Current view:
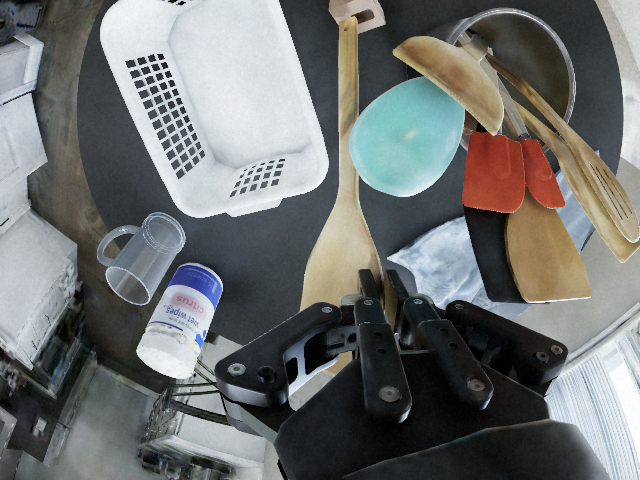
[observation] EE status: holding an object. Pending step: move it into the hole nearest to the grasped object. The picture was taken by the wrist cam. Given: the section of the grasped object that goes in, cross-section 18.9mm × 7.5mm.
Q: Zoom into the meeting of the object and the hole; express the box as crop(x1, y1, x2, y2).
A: crop(300, 0, 400, 100)
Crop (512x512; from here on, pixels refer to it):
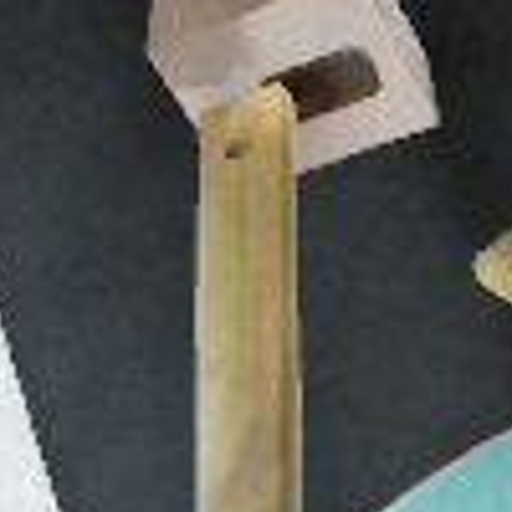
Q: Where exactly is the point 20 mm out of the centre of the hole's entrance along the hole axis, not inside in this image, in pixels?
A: (324, 130)
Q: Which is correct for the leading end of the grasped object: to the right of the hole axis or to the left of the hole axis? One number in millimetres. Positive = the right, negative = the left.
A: -14.7
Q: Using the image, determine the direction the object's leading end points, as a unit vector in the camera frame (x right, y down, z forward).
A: [0.06, -0.98, 0.20]
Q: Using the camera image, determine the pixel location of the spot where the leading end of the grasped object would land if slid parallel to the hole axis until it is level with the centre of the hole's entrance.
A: (246, 90)
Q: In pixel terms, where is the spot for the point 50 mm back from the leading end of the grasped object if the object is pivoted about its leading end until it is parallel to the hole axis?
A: (246, 228)
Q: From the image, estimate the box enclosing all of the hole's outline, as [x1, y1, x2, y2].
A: [259, 47, 381, 125]
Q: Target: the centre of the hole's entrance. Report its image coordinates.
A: (320, 86)
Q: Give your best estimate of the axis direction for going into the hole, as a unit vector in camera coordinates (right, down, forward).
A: [0.07, -0.94, 0.34]
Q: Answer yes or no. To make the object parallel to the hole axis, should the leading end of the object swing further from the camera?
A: Yes
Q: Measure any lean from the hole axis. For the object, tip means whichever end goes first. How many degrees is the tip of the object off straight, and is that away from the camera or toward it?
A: 8°, toward the camera
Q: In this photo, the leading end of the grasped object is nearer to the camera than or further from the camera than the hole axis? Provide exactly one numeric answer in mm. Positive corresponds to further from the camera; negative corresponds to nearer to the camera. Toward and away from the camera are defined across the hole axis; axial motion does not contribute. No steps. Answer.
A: 0.9
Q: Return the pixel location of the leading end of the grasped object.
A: (246, 104)
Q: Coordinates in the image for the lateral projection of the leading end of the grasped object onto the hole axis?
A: (321, 100)
